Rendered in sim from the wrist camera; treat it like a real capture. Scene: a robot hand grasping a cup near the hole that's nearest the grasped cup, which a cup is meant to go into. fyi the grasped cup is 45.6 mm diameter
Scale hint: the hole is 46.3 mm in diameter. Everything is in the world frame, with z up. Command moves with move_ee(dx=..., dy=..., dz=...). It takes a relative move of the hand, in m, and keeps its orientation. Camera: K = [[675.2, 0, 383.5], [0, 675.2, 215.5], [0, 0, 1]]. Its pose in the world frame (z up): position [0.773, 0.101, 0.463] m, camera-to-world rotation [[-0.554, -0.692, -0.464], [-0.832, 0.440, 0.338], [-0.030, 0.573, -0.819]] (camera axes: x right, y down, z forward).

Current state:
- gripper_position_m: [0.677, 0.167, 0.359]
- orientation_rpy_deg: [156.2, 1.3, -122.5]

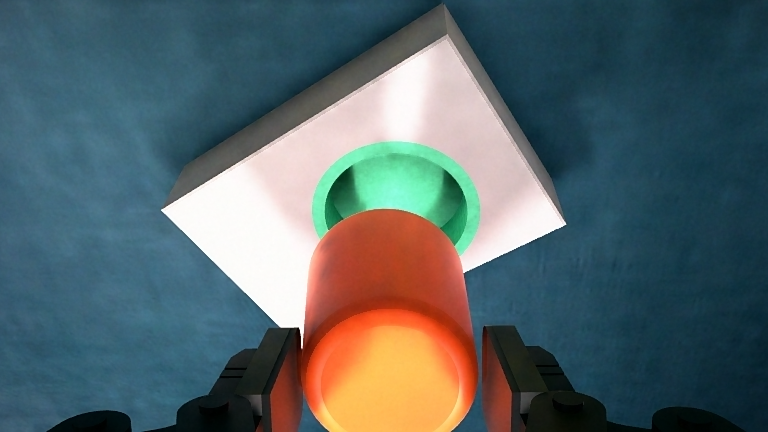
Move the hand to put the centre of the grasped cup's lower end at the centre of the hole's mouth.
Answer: move_ee(dx=0.002, dy=-0.004, dz=-0.028)
